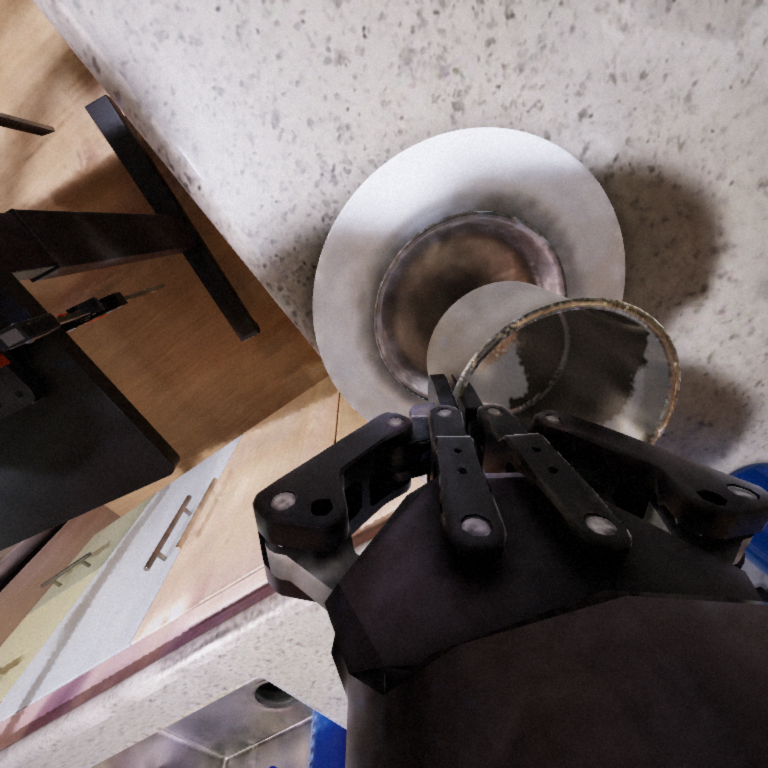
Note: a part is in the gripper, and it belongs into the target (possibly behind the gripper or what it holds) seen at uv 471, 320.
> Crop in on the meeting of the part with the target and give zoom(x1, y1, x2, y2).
zoom(290, 160, 690, 560)
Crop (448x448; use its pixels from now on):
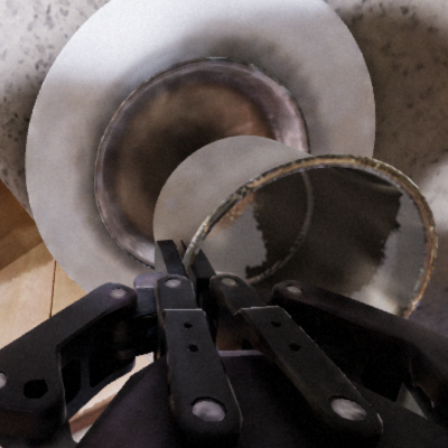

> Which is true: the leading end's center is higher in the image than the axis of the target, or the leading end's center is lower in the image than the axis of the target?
lower

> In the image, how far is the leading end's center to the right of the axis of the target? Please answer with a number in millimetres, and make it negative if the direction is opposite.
10.9

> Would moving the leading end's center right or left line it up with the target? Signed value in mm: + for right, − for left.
-10.9

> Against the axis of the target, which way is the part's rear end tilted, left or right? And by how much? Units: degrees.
1 degree left
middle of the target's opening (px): (203, 179)
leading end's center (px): (232, 218)
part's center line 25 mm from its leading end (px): (249, 234)
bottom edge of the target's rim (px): (193, 273)
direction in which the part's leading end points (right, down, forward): [-0.06, -0.41, 0.91]
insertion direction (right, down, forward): [-0.08, -0.41, 0.91]
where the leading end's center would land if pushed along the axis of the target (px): (217, 205)
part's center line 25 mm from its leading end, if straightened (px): (250, 234)
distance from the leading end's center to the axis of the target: 19.9 mm
